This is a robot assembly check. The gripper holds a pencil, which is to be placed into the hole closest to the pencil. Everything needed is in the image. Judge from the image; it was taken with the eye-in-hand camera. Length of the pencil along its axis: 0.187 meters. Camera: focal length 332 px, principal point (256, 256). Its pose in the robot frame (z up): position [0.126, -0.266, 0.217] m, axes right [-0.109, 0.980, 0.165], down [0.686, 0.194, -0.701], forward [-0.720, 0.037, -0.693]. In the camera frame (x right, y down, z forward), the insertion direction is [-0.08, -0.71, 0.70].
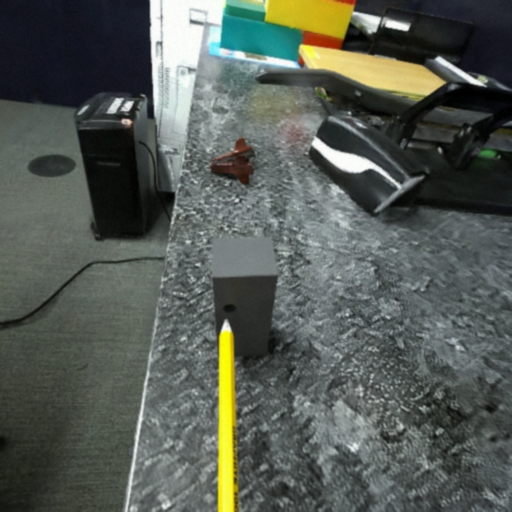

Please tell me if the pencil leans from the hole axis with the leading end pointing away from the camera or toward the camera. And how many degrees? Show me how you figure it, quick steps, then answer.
Leading end at (226, 319)
50 mm back along its center line: (227, 404)
If it were straight, that would be at (228, 408)
The difference has a component of 3.8 px toward the camera
At about 0.81 px/mm, that's 3.8 / 0.81 = 4.7 mm
Its rear end leans asin(4.7 / 50) = 5° that way, so its leading end points away from the camera
So: away, 5 degrees
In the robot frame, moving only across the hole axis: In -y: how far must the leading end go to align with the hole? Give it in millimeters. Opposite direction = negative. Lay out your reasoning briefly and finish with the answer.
Move right ≈ 2.2 mm, along [-0.19, 0.97, 0.12]
Move away from the camera ≈ -4.2 mm, along [-0.02, 0.12, -0.99]
y: 2.2 × 0.97 + -4.2 × 0.12 = 1.6 mm
So: -1.6
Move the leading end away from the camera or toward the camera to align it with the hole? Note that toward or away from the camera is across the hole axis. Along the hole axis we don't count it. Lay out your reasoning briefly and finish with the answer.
Leading end at (226, 319), hole at (229, 308)
Gap along the axis ≈ 4.8 mm
Pushed straight in, it lands at (226, 312)
Its miss has a component of 4.2 px away from the camera
Scale that way ≈ 1.0 px/mm
Offset = 4.2 / 1.0 = 4.2 mm
So: toward
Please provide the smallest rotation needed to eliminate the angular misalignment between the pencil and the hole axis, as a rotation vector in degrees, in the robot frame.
[-1, 5, 1]
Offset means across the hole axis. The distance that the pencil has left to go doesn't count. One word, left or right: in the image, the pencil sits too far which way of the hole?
left
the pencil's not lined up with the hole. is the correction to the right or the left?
to the right
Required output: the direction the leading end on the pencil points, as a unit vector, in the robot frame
[-0.98, -0.17, -0.09]
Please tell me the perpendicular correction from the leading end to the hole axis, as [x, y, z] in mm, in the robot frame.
[-0.3, 1.6, 4.4]
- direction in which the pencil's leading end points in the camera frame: [-0.08, -0.64, 0.76]
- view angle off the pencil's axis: 51 degrees
